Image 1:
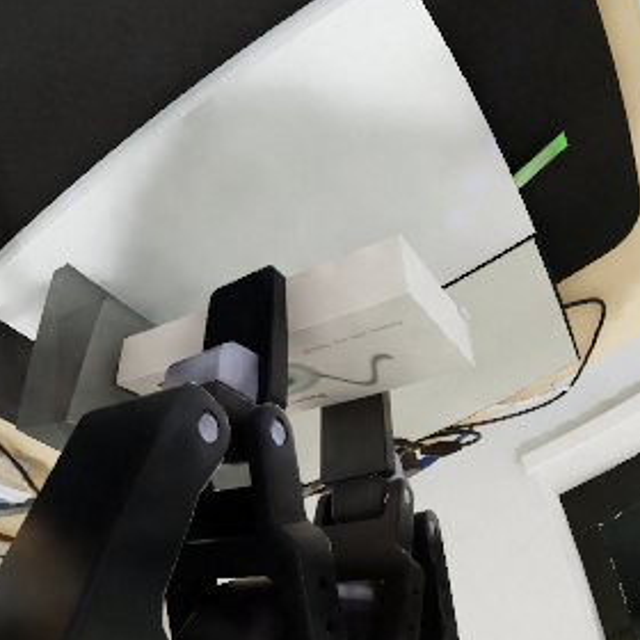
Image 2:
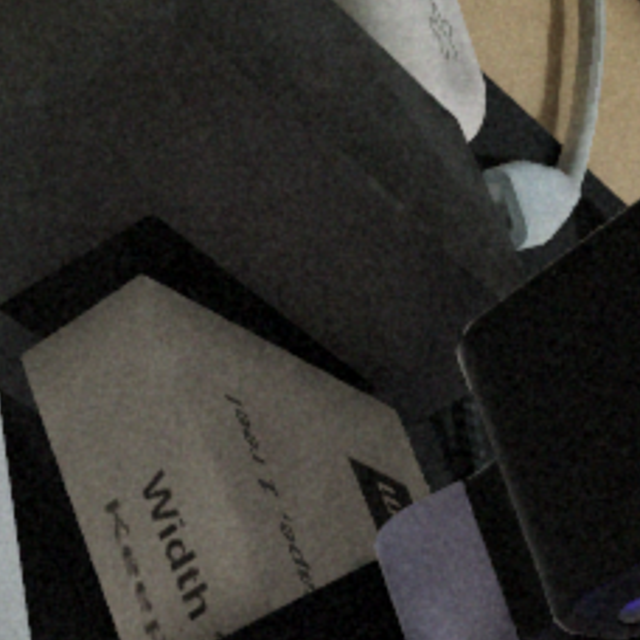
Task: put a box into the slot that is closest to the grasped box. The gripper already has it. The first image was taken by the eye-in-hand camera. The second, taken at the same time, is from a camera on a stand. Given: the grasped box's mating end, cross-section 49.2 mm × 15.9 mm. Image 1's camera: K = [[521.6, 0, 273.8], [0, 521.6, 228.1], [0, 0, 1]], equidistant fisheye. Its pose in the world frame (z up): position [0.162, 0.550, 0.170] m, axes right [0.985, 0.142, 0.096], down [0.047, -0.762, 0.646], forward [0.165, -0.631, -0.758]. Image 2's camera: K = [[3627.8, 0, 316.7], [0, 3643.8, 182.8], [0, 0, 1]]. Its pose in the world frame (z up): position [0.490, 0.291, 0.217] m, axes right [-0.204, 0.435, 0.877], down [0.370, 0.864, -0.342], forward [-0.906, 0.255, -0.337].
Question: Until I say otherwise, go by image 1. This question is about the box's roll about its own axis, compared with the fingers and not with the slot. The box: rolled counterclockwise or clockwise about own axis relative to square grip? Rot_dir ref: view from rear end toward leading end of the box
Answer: counterclockwise
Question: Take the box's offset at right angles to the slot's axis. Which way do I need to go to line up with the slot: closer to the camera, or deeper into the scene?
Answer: Deeper into the scene.
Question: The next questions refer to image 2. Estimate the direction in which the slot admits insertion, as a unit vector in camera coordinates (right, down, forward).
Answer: [-0.32, -0.78, 0.54]
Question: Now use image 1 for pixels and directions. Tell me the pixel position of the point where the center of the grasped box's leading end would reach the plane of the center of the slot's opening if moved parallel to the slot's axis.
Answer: (169, 388)
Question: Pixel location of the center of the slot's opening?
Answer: (175, 393)
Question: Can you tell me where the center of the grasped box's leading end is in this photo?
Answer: (175, 387)
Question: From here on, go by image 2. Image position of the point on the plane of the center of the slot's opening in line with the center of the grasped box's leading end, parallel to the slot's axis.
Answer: (207, 361)
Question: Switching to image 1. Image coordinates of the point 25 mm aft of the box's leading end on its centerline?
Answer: (231, 372)
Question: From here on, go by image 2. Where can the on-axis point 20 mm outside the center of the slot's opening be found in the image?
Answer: (258, 511)
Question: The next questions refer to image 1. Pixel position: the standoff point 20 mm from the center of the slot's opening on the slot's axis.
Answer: (219, 382)
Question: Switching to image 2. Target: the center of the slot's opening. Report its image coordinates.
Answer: (197, 350)
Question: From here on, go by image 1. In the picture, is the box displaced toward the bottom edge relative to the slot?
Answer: No
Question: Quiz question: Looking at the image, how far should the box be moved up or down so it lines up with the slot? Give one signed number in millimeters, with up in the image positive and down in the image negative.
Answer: -2 mm
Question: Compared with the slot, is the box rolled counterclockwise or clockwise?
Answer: counterclockwise
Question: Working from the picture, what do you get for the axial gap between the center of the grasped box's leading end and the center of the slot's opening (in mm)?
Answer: 3
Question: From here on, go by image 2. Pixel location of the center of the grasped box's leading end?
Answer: (215, 382)
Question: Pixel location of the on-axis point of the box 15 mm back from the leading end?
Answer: (261, 502)
